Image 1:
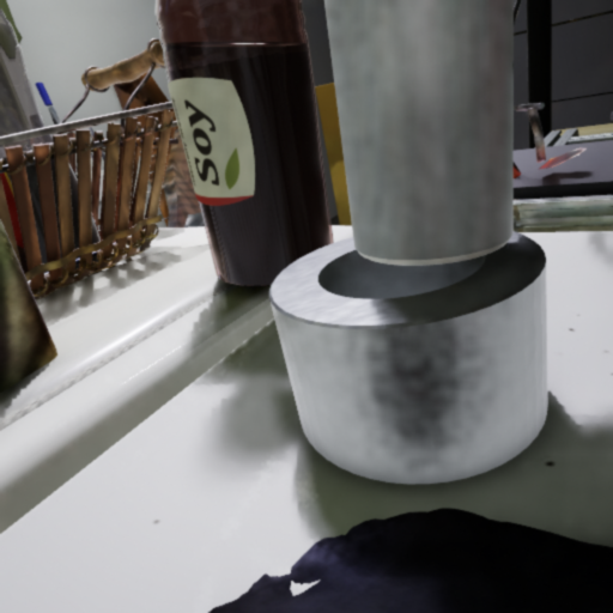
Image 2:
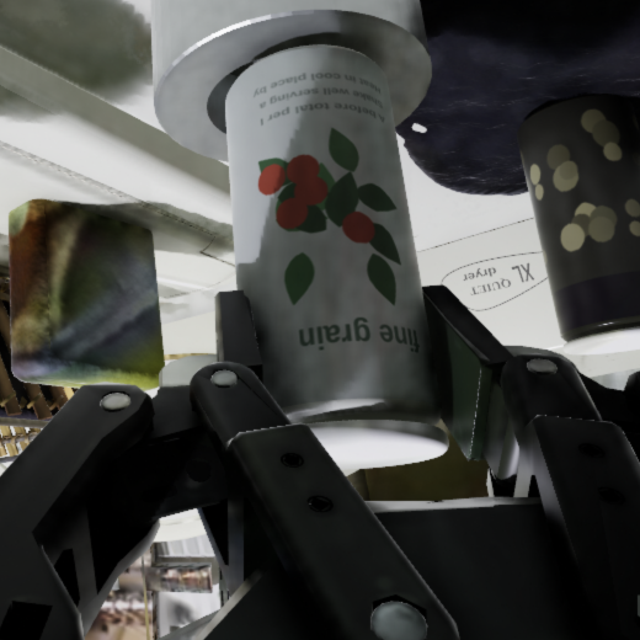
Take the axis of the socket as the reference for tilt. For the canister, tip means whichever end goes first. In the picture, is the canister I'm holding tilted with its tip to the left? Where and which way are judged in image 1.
Yes
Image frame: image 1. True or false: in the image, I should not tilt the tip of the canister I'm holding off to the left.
True
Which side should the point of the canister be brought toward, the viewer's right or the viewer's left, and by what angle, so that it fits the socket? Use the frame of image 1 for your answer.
The viewer's right, 1.9°
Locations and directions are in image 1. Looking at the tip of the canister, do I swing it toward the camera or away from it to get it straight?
Away
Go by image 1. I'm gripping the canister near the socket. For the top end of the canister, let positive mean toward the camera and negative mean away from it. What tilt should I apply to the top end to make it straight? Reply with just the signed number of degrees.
2.7
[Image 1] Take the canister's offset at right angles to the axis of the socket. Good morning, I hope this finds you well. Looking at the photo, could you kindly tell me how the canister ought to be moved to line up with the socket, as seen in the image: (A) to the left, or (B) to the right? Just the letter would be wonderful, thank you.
A
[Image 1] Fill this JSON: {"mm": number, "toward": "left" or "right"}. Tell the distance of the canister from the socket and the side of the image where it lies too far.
{"mm": 9.6, "toward": "right"}
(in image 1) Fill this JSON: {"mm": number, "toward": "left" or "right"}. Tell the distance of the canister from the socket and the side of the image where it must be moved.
{"mm": 9.6, "toward": "left"}
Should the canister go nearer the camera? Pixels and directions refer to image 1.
Yes
